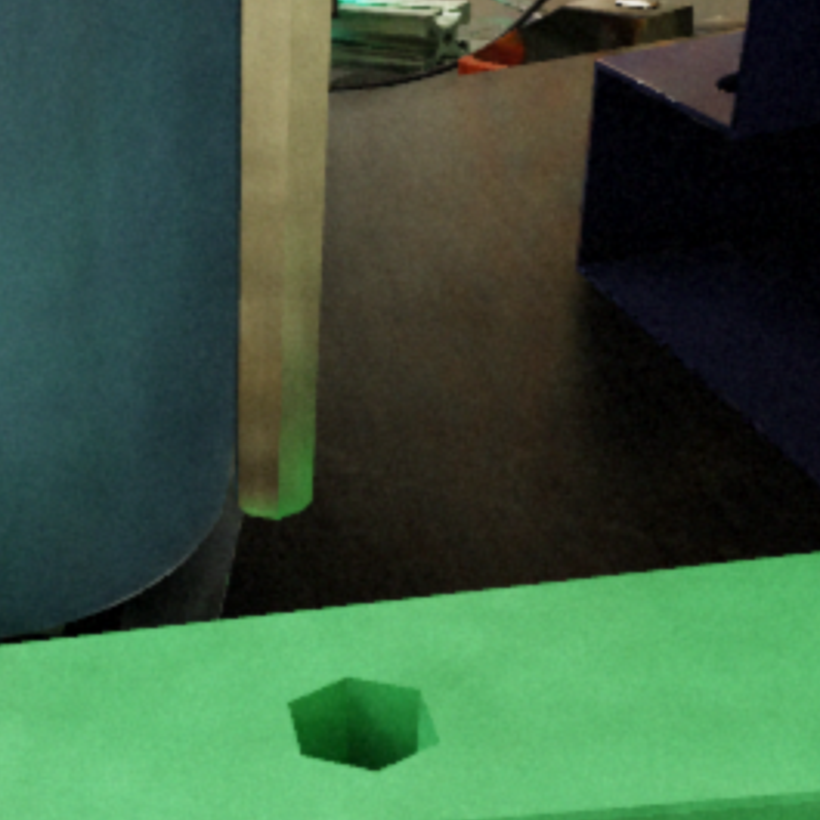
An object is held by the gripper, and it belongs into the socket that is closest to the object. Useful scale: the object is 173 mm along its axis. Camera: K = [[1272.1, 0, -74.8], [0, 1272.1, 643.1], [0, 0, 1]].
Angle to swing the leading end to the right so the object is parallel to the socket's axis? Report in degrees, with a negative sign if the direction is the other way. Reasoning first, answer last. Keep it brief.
Leading end at (271, 507)
20 mm back along its center line: (283, 137)
If it were straight, that would be at (254, 145)
The difference has a component of 29.2 px to the right
At about 21.71 px/mm, that's 29.2 / 21.71 = 1.3 mm
Its top leans asin(1.3 / 20) = 4° that way, so its leading end points to the left
Answer: 4
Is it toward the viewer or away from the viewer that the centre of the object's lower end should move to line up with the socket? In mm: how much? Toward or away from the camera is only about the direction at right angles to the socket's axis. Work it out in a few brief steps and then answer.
Leading end at (271, 507), socket at (361, 721)
Gap along the axis ≈ 14.3 mm
Pushed straight in, it lands at (281, 704)
Its miss has a component of 18.2 px away from the viewer
Scale that way ≈ 10.22 px/mm
Offset = 18.2 / 10.22 = 1.8 mm
Answer: toward, 1.8 mm
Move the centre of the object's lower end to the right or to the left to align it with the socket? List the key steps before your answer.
Leading end at (271, 507), socket at (361, 721)
Gap along the axis ≈ 14.3 mm
Pushed straight in, it lands at (281, 704)
Its miss has a component of 79.9 px to the left
Scale that way ≈ 16.91 px/mm
Offset = 79.9 / 16.91 = 4.7 mm
Answer: right
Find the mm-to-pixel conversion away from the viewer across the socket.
10.5
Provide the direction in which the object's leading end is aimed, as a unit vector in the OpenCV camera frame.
[0.12, 0.84, 0.54]
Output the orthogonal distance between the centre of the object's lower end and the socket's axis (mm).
5.0 mm
